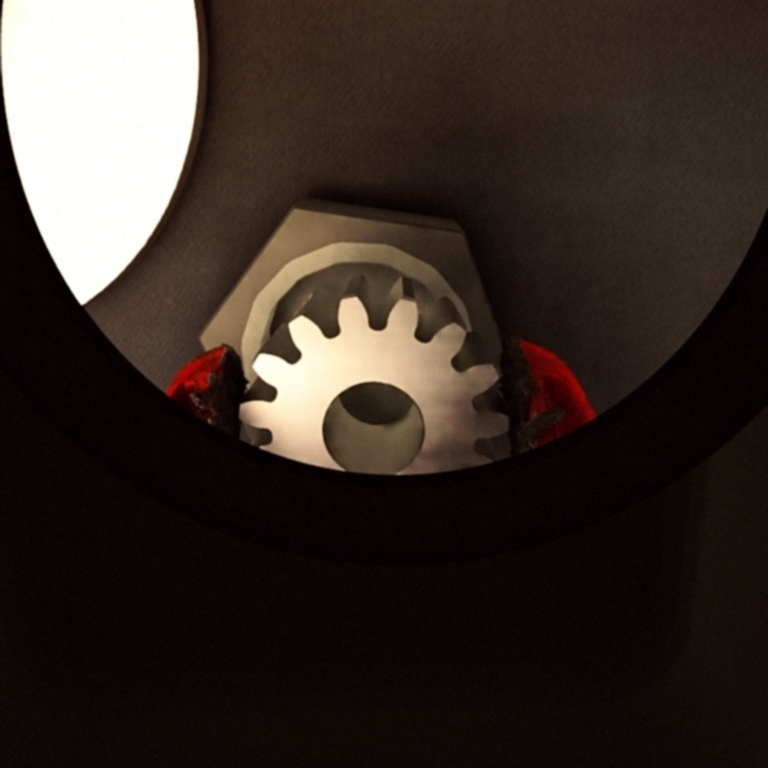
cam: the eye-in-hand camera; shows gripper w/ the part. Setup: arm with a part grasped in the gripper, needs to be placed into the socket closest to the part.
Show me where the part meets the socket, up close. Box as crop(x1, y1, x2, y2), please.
crop(170, 230, 570, 630)
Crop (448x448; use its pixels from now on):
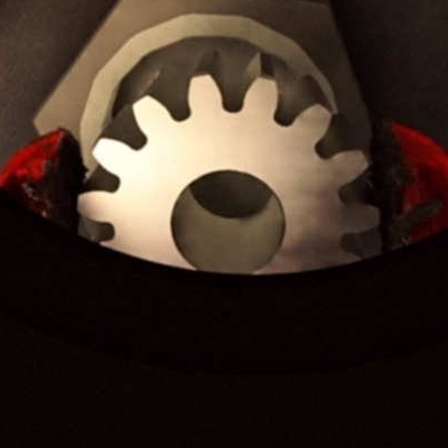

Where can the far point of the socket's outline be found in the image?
[207, 246]

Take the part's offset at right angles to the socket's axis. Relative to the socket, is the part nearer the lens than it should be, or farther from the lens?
Nearer

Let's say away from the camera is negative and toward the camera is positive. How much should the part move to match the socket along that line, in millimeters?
-2 mm

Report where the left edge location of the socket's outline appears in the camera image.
[100, 140]

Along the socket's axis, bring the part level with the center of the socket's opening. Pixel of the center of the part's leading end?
[232, 136]

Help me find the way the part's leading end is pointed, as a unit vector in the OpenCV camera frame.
[0.01, -0.27, 0.96]

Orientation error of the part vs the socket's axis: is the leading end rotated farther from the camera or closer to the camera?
farther

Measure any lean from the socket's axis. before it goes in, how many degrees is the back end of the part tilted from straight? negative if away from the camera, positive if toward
+3.8°

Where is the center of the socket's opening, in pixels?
[211, 145]

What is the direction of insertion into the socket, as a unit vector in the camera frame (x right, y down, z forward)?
[-0.01, -0.33, 0.94]

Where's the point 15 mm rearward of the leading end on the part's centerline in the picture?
[229, 202]

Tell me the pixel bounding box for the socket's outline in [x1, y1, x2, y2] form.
[100, 36, 320, 246]

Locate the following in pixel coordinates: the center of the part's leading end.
[232, 175]
